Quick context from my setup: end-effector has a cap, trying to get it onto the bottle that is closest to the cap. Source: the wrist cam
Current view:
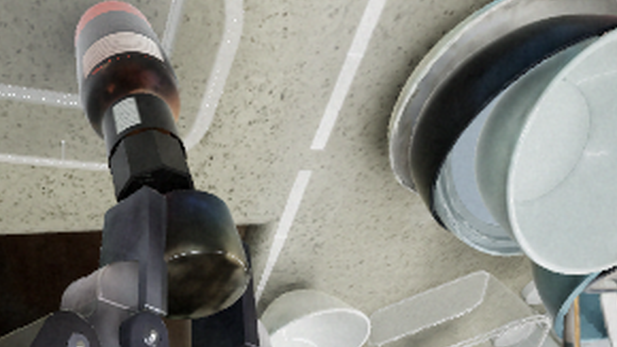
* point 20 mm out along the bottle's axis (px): (169, 240)
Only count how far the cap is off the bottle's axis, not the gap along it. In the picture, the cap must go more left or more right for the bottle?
More left
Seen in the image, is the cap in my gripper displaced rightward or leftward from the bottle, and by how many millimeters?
Rightward, 5 mm
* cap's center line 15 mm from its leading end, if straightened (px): (191, 261)
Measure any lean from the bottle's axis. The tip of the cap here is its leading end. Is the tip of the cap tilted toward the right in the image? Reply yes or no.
yes
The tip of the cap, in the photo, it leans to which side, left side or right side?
right
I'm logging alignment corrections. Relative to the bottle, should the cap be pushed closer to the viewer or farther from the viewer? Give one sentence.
It should be pushed closer to the viewer.
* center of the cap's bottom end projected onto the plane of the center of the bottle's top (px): (173, 203)
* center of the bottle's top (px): (158, 198)
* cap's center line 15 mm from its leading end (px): (189, 262)
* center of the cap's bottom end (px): (181, 226)
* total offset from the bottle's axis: 6 mm
